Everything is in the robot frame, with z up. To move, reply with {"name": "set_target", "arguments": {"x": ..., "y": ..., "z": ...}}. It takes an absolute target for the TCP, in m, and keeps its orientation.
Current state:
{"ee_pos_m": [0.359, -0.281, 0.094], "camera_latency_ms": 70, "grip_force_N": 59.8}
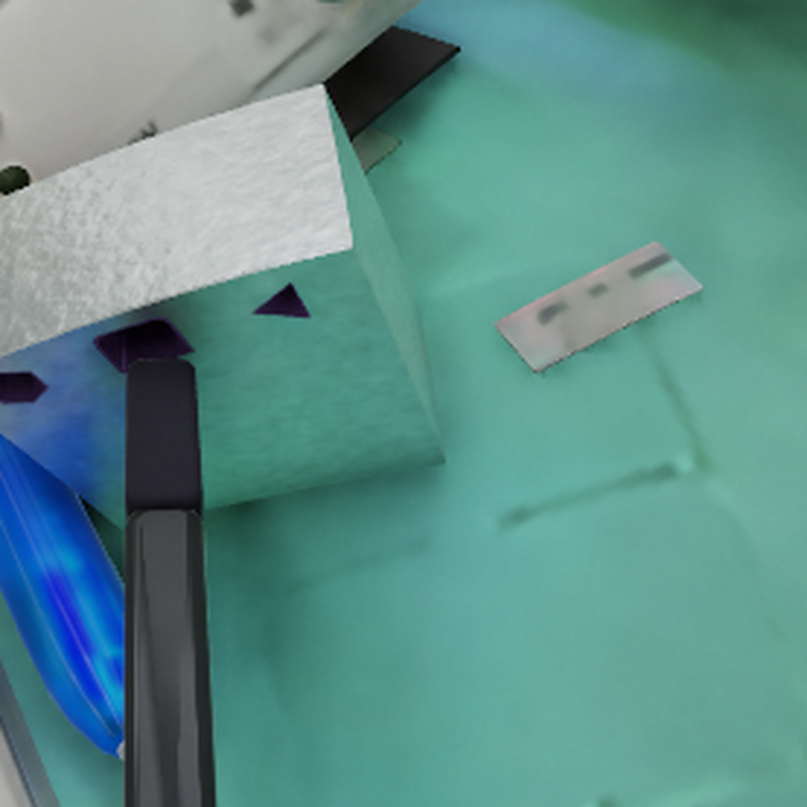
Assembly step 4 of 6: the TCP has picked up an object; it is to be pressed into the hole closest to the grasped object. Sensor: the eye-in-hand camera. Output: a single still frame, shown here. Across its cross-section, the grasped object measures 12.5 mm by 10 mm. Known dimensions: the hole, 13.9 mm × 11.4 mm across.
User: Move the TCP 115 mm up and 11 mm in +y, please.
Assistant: {"name": "set_target", "arguments": {"x": 0.359, "y": -0.270, "z": 0.209}}

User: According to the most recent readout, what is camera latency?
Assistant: 70 ms
